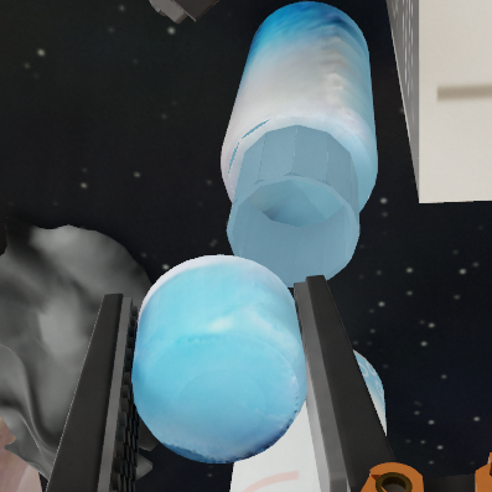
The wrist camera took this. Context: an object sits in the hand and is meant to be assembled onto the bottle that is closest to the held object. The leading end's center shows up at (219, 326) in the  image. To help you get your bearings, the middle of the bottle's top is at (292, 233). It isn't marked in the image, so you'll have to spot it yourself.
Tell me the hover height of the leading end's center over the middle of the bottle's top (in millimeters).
16
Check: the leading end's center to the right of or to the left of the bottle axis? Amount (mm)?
14 mm left
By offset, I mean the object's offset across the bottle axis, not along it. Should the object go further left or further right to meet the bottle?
right
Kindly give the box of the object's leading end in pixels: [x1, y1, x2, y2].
[138, 255, 298, 393]
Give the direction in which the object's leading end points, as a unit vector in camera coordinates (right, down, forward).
[-0.10, -0.40, 0.91]
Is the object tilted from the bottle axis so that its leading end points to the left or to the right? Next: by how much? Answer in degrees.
7 degrees left
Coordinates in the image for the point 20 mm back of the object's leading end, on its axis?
(220, 373)
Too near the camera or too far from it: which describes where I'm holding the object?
Too far from it.
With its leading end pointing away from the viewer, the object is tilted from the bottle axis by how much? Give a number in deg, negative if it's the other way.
8
